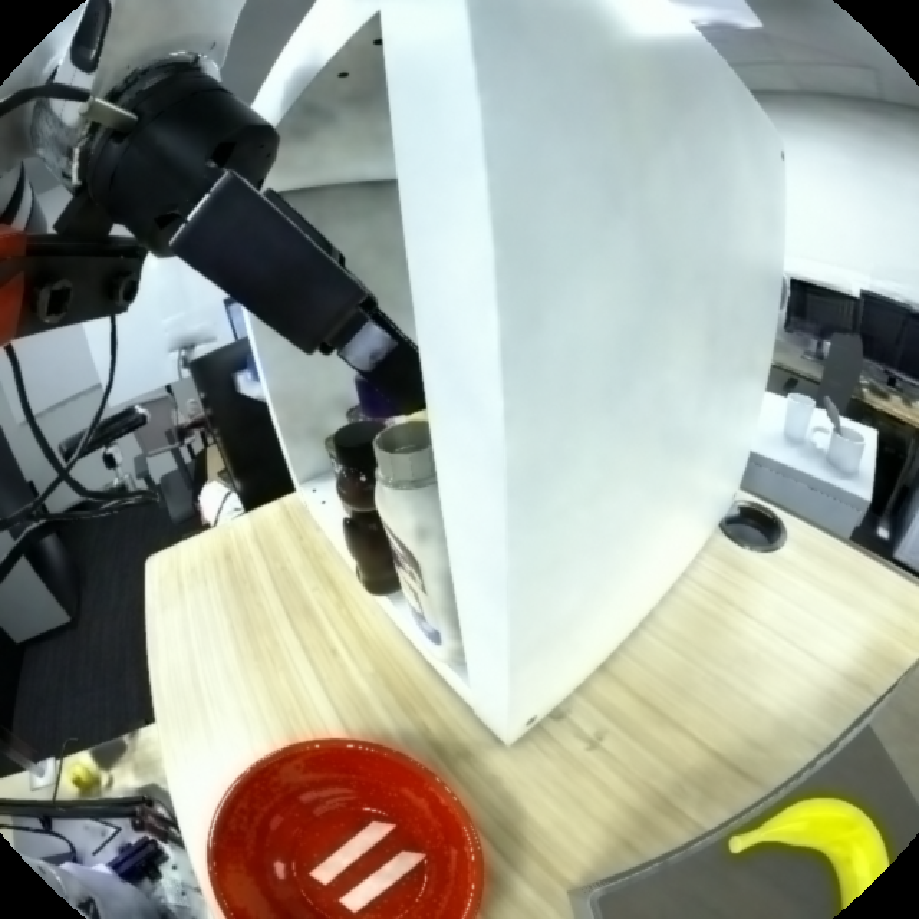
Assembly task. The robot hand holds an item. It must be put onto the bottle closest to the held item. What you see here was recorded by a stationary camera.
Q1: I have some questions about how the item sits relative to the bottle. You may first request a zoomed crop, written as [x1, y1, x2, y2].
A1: [320, 350, 480, 510]
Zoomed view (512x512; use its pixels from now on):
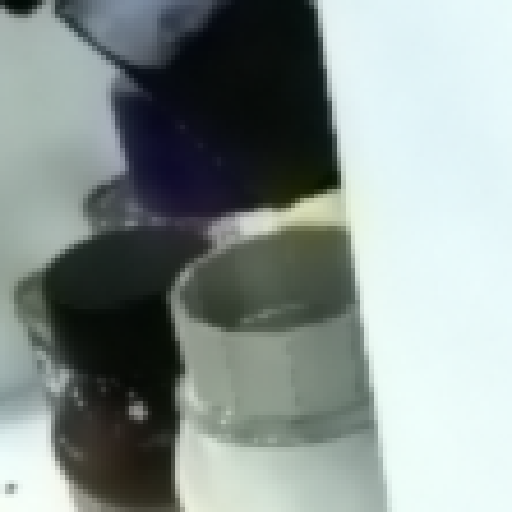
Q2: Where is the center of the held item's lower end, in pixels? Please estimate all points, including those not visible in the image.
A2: (278, 163)
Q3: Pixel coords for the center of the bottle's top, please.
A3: (283, 277)
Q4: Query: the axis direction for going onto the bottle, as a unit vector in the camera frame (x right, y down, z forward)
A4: [0.09, 0.85, 0.52]
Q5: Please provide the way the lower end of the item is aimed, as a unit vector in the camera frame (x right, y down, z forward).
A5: [0.18, 0.88, 0.44]
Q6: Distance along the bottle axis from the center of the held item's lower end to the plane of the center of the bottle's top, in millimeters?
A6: 22.5 mm
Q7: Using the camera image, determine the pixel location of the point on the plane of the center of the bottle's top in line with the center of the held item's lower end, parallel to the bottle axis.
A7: (300, 301)
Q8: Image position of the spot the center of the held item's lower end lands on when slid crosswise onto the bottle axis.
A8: (262, 143)
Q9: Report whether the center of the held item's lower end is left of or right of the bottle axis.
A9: Right
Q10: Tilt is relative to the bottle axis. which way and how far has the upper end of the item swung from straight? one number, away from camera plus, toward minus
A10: +5°
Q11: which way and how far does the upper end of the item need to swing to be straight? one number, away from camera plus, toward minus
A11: -5°
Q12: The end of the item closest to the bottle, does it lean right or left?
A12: It leans right.
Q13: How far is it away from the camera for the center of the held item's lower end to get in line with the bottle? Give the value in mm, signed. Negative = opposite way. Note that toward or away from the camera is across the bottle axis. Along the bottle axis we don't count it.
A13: 8.6
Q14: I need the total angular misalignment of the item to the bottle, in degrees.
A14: 7°
